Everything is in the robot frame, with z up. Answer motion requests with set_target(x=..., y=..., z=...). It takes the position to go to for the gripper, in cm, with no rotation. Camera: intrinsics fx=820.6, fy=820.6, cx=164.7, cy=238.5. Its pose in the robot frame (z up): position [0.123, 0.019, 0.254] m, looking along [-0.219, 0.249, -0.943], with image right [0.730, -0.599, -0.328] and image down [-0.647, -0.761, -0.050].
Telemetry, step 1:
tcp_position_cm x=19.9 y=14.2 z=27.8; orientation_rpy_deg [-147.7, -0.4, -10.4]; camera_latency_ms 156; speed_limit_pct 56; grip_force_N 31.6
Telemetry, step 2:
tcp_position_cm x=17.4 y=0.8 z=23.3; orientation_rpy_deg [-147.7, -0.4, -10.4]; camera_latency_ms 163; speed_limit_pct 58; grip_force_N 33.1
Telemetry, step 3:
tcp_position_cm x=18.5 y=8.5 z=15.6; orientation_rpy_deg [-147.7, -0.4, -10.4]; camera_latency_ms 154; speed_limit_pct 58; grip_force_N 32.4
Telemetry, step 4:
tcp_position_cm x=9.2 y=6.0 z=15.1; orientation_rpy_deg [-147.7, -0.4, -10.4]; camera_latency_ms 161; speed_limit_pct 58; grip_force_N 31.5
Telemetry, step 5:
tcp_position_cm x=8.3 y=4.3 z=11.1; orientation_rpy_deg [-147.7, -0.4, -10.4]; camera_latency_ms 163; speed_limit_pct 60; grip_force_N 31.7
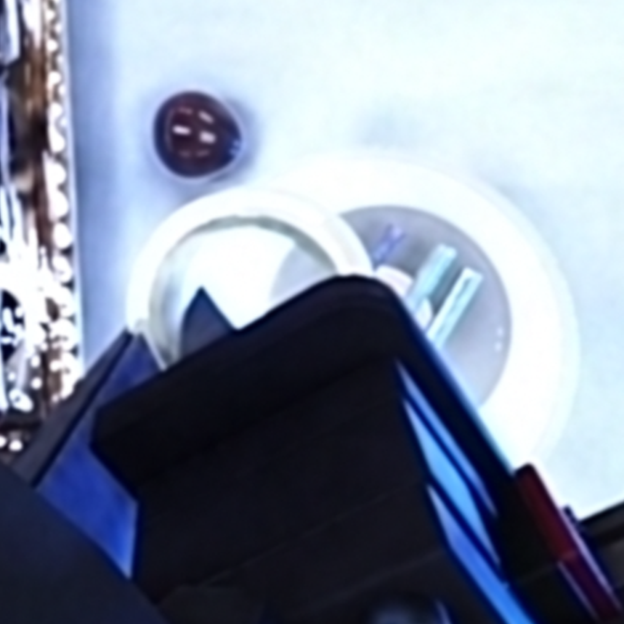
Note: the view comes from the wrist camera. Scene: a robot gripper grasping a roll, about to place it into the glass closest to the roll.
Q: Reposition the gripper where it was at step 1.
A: set_target(x=19.9, y=14.2, z=27.8)
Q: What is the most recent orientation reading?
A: [-147.7, -0.4, -10.4]
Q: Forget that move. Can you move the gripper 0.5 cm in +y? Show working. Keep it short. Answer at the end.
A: Now at x=8.3 y=4.3 z=11.1
Move by x=0.0 y=0.5 z=0.0
x: 8.3 + 0.0 = 8.3
y: 4.3 + 0.5 = 4.8
z: 11.1 + 0.0 = 11.1
So: set_target(x=8.3, y=4.8, z=11.1)
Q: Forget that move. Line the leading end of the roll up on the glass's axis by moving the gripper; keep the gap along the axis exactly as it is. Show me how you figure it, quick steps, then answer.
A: Now at x=8.3 y=4.3 z=11.1
Move by x=0.6 y=-1.7 z=0.0
x: 8.3 + 0.6 = 8.9
y: 4.3 - 1.7 = 2.6
z: 11.1 + 0.0 = 11.1
So: set_target(x=8.9, y=2.6, z=11.1)
